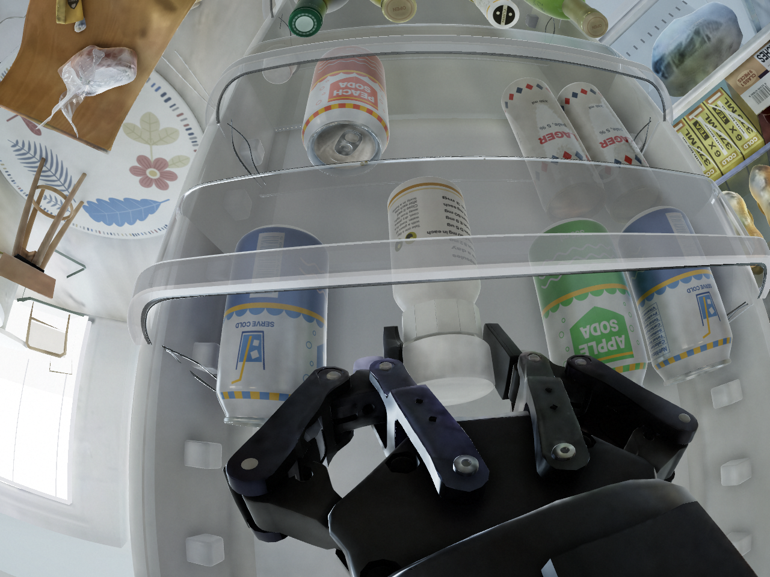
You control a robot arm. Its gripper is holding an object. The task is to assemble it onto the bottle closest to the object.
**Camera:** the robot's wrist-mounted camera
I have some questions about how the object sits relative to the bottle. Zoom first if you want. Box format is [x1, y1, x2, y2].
[380, 300, 550, 470]
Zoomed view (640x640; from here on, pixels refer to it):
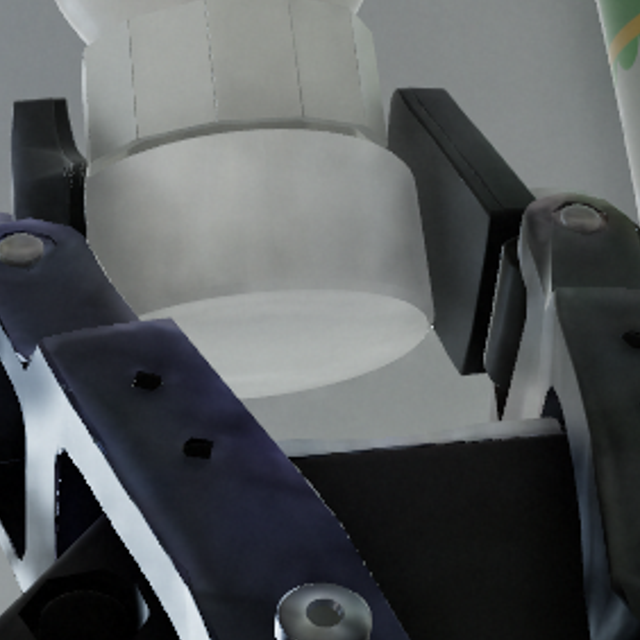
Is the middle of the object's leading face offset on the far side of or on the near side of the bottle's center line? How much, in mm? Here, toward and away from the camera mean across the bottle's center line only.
0.6 mm to the near side
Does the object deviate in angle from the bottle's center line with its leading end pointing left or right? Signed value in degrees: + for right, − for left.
-1
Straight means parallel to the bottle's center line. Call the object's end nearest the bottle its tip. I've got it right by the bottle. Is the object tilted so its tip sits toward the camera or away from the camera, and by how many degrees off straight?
Tip away from the camera, 10°
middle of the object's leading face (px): [237, 209]
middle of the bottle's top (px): [236, 166]
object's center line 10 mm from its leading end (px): [245, 284]
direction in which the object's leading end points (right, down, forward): [-0.02, -0.82, 0.57]
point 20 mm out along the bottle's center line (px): [250, 323]
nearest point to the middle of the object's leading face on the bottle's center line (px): [241, 210]
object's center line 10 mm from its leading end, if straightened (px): [244, 288]
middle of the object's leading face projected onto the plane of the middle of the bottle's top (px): [233, 165]
